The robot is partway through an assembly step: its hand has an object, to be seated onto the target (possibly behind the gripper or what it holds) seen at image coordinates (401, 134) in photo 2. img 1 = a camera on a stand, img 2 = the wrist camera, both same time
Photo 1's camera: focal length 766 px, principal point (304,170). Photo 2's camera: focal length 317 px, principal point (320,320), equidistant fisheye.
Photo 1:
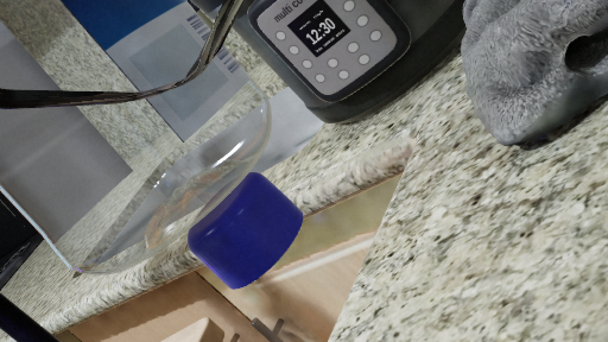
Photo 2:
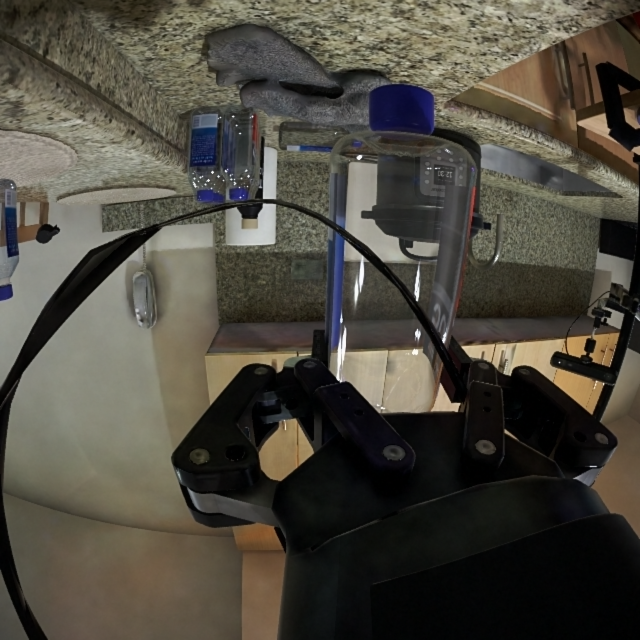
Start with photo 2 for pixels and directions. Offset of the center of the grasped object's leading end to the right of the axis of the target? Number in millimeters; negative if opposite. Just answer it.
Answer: 0
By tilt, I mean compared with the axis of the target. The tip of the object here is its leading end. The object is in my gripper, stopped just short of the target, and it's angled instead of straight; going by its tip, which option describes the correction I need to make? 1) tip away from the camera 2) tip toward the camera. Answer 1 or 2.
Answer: 1
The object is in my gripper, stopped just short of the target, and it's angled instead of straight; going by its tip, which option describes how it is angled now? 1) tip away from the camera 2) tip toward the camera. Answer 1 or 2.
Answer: 2
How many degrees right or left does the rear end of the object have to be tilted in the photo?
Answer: 1.8° right.
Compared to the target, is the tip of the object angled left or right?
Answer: Right.
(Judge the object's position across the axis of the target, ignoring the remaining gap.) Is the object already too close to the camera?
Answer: Yes
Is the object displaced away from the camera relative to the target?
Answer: No
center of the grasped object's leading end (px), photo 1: (197,207)
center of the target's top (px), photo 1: (217,204)
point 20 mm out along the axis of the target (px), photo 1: (167,157)
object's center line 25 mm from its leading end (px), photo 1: (137,139)
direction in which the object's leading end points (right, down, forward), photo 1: [0.63, 0.76, 0.18]
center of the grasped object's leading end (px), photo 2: (402,139)
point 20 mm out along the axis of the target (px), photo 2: (401,174)
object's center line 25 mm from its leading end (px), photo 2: (399,193)
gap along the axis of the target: 5 mm
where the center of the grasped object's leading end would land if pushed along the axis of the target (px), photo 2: (402,129)
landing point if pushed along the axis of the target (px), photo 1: (210,220)
